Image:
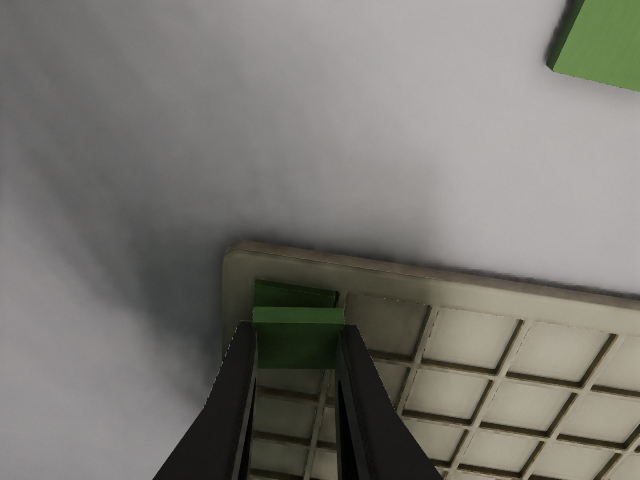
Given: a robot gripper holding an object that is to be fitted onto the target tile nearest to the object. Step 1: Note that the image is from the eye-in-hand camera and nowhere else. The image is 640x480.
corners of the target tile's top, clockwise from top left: (253, 284), (335, 297), (325, 353), (250, 341)
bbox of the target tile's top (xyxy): [250, 284, 335, 353]
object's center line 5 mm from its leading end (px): (297, 346)
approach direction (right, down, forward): [0.10, -0.56, 0.82]
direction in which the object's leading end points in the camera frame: [-0.02, -0.72, 0.69]
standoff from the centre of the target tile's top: 9.7 mm
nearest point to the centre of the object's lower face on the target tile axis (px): (286, 342)

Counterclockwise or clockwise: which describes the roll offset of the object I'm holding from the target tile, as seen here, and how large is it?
Counterclockwise, 3°.

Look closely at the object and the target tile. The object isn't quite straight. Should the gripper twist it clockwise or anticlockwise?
clockwise

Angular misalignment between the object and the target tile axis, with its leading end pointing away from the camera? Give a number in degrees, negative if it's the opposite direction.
-11

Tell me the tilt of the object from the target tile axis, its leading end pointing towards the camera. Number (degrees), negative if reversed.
11

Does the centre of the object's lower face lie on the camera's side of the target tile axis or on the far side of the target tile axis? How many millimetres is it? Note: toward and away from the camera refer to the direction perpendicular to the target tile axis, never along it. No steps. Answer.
camera's side, 5.5 mm

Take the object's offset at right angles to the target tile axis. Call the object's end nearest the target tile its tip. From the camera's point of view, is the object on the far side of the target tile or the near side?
The near side

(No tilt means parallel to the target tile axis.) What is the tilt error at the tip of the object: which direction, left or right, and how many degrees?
Left, 9°

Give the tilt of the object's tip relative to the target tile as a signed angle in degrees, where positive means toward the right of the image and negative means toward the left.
-9°

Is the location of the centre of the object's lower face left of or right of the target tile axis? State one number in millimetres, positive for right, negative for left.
2.7

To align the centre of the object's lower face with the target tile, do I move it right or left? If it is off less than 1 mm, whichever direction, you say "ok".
left

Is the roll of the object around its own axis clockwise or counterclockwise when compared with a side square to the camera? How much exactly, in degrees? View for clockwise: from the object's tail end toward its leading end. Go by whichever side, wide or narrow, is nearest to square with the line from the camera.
clockwise, 1°
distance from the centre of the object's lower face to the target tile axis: 6.1 mm
